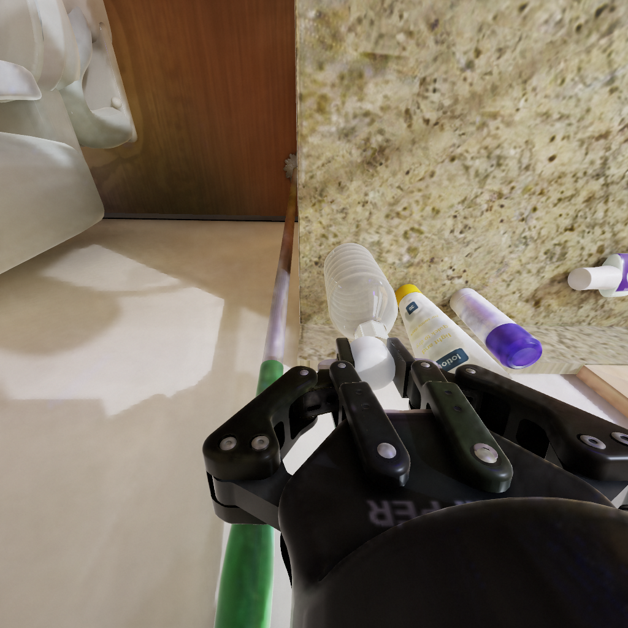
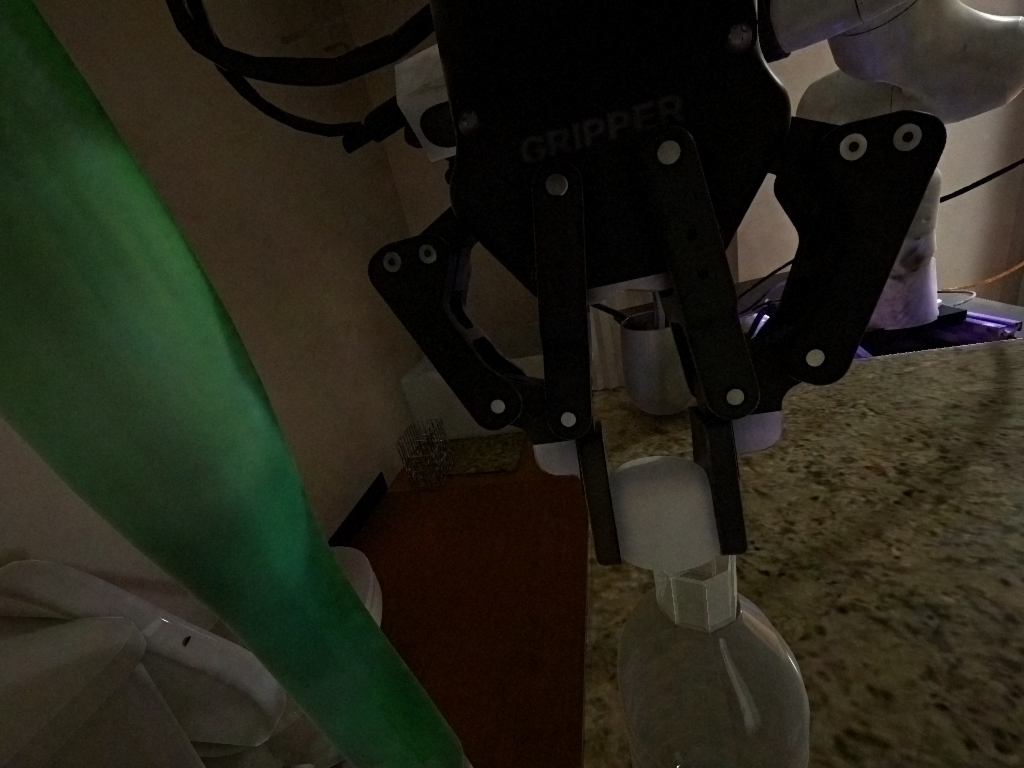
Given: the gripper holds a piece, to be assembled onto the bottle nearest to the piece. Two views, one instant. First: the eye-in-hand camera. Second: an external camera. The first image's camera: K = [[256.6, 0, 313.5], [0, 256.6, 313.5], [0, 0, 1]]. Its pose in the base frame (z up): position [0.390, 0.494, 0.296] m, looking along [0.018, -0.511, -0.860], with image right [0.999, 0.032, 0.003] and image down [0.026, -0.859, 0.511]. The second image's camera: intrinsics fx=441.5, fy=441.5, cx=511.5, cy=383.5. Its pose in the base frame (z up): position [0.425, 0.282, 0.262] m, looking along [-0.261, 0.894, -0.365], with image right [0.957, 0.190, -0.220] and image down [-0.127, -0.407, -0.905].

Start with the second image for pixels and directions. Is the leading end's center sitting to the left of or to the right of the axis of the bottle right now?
left
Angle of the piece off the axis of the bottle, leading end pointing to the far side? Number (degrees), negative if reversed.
-15.4
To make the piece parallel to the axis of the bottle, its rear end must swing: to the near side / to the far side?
near side
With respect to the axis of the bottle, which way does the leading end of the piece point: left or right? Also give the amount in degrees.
right, 2.3 deg
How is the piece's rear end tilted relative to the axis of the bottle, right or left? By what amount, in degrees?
left, 2.3 deg
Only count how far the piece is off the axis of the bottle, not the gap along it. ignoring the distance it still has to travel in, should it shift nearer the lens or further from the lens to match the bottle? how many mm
further from the lens, 2 mm
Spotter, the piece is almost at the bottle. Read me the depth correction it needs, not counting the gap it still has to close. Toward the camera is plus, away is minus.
-2 mm
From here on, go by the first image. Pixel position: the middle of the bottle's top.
(375, 348)
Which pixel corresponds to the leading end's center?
(366, 356)
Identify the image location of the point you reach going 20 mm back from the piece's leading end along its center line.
(372, 370)
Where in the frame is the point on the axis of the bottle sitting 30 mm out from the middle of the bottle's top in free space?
(386, 381)
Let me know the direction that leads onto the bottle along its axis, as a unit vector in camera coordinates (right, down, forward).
[0.00, -0.51, 0.86]
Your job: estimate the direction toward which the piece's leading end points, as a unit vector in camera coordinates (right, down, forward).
[0.01, -0.26, 0.97]
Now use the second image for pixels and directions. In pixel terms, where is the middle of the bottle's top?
(692, 553)
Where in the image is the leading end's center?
(666, 544)
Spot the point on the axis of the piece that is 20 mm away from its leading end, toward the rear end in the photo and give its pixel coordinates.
(656, 477)
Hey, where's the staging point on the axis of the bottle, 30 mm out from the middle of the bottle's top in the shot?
(684, 466)
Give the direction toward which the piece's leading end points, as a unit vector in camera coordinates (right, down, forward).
[0.18, 0.98, 0.11]
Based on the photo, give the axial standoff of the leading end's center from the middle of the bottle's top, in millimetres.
6 mm
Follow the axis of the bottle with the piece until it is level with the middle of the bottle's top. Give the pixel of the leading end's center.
(668, 558)
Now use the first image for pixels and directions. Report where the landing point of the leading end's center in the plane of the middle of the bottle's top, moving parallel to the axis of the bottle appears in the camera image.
(364, 350)
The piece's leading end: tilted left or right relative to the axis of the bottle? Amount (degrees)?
left, 4.4 deg
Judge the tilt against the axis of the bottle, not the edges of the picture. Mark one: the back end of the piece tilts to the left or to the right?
right
